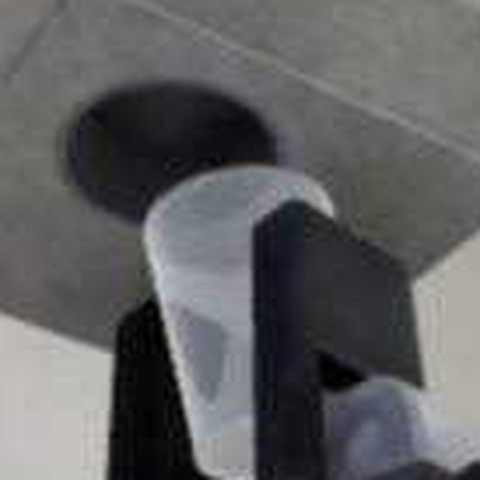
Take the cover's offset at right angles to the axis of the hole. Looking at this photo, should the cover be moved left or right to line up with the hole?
It should be moved left.
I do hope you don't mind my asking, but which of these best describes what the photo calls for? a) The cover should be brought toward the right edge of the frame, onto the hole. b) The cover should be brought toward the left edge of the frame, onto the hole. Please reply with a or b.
b
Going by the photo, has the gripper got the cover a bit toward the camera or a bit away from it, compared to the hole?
A bit away from the camera, 9 mm.
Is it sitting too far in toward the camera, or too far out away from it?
Too far out away from it
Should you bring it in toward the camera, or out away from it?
In toward the camera
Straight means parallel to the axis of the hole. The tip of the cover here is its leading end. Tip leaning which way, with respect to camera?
Toward the camera.
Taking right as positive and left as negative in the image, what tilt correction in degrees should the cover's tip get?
7°
